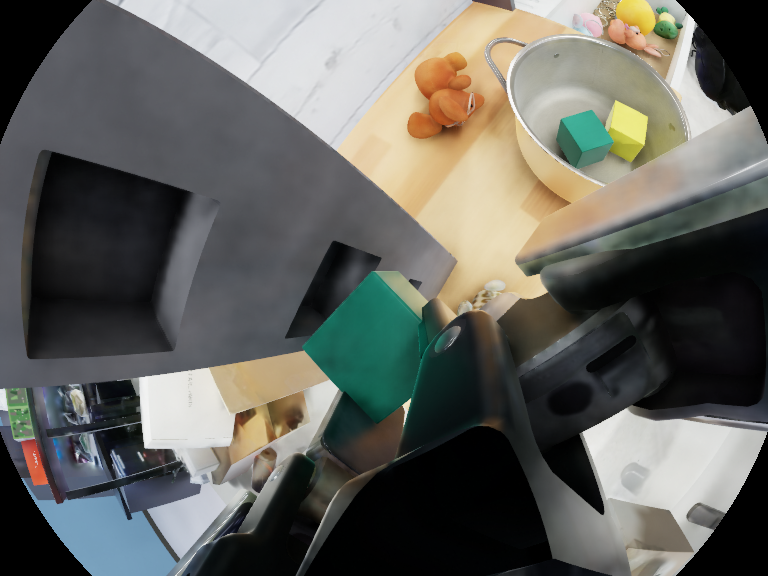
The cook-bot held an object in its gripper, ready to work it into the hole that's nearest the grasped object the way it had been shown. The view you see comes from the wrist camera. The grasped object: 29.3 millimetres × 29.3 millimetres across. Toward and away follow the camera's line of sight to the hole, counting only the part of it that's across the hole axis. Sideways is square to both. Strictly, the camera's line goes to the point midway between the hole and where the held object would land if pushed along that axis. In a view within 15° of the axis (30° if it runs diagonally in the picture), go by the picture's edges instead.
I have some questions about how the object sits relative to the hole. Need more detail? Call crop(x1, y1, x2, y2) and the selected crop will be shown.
crop(250, 180, 490, 420)
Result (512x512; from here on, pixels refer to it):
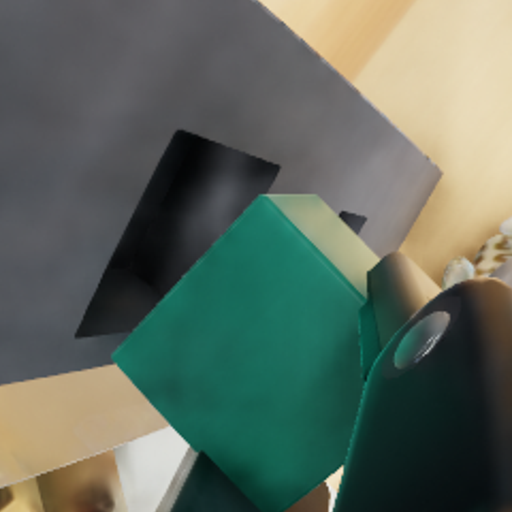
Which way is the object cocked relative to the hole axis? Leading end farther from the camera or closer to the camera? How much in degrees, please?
closer, 15°
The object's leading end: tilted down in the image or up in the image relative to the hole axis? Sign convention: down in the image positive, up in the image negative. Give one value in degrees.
-11
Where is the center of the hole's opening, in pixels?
(187, 243)
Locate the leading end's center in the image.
(221, 266)
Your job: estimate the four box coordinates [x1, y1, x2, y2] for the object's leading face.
[107, 191, 315, 357]
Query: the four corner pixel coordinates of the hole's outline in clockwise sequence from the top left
(177, 127), (282, 166), (195, 322), (72, 339)
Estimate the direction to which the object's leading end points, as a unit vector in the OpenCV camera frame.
[-0.69, -0.71, 0.14]
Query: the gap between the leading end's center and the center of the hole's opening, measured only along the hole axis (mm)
6.6 mm
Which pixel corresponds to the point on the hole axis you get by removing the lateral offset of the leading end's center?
(220, 268)
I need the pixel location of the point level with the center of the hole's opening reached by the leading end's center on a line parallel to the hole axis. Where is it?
(187, 241)
